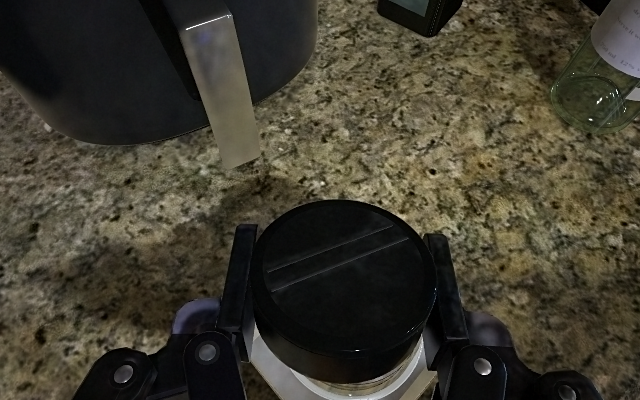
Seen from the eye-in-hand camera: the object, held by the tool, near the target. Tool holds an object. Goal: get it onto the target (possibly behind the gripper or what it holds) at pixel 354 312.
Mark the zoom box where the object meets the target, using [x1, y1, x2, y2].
[180, 50, 530, 400]
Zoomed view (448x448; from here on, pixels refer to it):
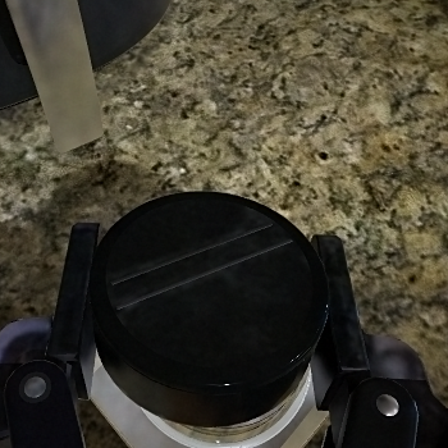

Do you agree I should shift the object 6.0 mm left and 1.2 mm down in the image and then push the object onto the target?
No. That move goes the wrong way. Swing the object's upper end 17° down in the image, pivoting on its lower end. Move the object 6.0 mm right and 1.2 mm down in the image. Then slide it straight on.

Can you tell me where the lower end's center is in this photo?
[203, 319]

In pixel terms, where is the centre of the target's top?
[223, 335]

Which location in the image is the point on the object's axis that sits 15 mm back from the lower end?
[207, 283]

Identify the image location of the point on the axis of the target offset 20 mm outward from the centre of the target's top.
[230, 315]

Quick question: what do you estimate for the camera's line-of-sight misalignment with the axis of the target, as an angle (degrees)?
15°

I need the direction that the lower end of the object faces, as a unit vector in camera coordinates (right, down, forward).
[-0.04, 0.71, 0.70]

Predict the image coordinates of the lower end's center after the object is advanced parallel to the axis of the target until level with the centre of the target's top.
[200, 331]
